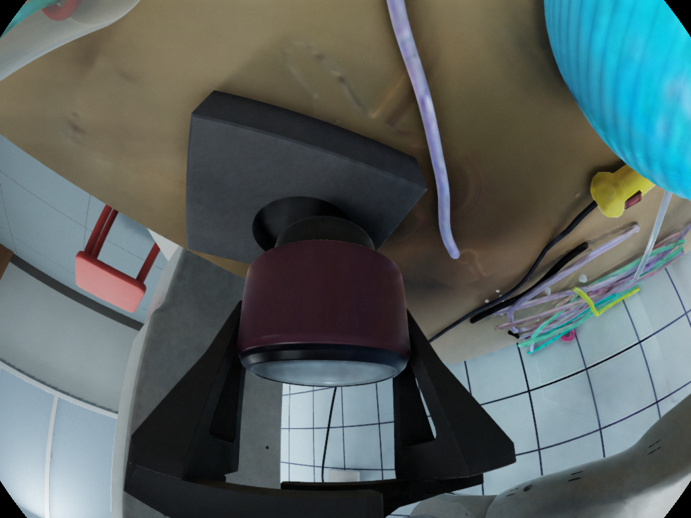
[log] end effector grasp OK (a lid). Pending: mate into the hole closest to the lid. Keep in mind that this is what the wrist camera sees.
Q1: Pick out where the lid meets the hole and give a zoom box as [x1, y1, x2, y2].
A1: [150, 130, 480, 460]
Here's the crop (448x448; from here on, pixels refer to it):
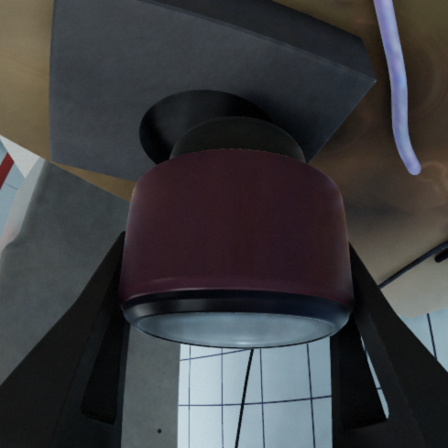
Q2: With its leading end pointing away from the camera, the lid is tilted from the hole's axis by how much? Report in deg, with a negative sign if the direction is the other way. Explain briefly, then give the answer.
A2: If it were straight, the lid would be seen about 50° from end-on
It's seen about 53° from end-on
Its back end leans 53 - 50 = 3° further from the camera, so its leading end points nearer to the camera
=> -3
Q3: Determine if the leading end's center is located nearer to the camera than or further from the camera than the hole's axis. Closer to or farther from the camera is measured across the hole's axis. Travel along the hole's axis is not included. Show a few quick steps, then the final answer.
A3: Leading end at (237, 156), hole at (207, 142)
Gap along the axis ≈ 1.8 mm
Pushed straight in, it lands at (237, 152)
Its miss has a component of 8.8 px further from the camera
Scale that way ≈ 1.78 px/mm
Offset = 8.8 / 1.78 = 4.9 mm
=> further
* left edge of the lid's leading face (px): (175, 153)
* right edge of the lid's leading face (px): (299, 160)
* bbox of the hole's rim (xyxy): [139, 90, 277, 182]
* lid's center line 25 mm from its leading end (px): (236, 216)
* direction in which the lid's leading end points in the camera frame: [-0.02, -0.82, 0.57]
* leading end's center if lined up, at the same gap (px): (207, 146)
